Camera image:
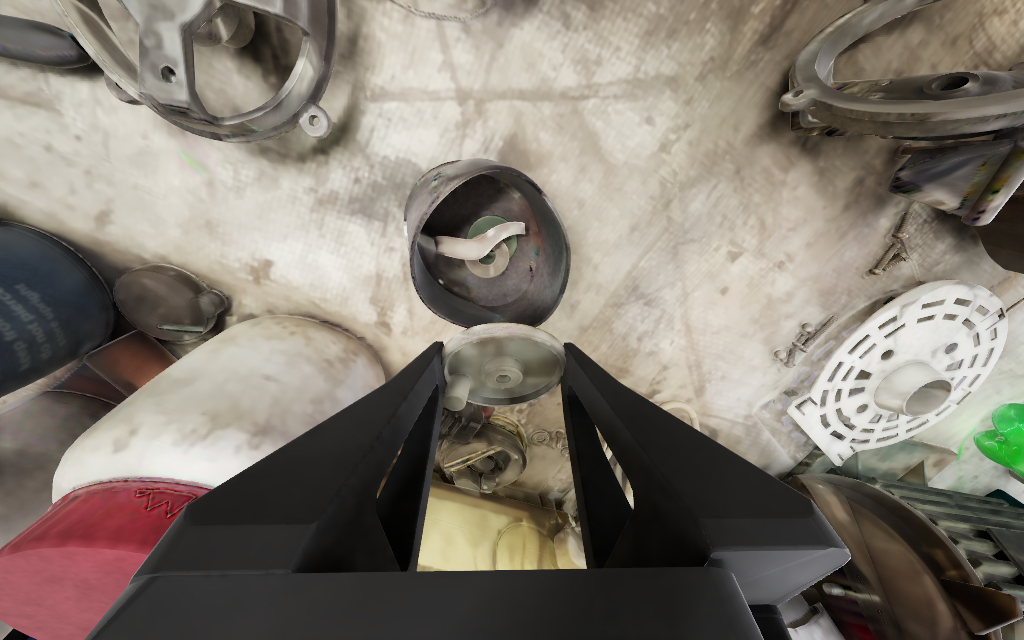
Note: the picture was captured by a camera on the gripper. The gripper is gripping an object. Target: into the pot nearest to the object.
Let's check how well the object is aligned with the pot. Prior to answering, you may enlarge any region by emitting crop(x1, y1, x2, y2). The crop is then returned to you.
crop(270, 70, 730, 530)
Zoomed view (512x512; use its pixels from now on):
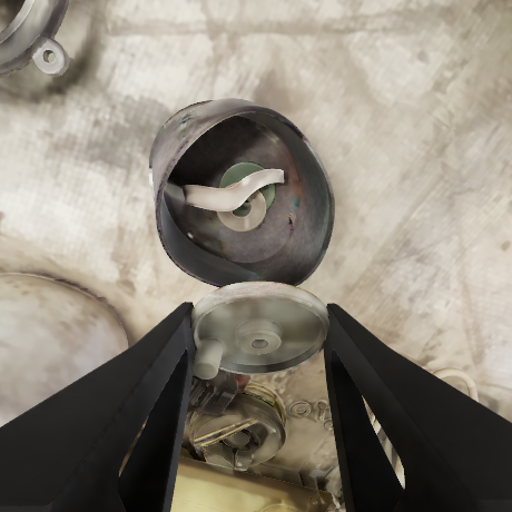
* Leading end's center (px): x=259, y=324
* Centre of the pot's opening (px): x=251, y=214
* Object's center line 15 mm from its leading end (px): x=260, y=365
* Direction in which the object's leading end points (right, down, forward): [-0.04, -0.72, 0.69]
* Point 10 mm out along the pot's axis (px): x=251, y=223
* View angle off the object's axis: 53.3 deg
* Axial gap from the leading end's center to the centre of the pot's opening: 40 mm
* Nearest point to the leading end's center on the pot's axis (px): x=254, y=257
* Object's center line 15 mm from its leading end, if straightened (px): x=262, y=354
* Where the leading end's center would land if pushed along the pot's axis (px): x=255, y=269
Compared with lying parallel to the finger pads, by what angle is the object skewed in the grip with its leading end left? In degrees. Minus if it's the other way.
1.2
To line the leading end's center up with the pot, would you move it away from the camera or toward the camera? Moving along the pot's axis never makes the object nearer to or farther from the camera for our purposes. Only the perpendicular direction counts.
Toward
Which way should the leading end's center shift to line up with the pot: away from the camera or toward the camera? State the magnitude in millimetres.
Toward, 24 mm
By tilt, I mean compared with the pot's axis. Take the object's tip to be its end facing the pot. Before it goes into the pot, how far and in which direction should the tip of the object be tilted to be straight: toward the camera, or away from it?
18.2° away from the camera
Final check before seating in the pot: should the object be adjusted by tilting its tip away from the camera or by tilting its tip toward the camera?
It should be adjusted by tilting its tip 18.2° away from the camera.
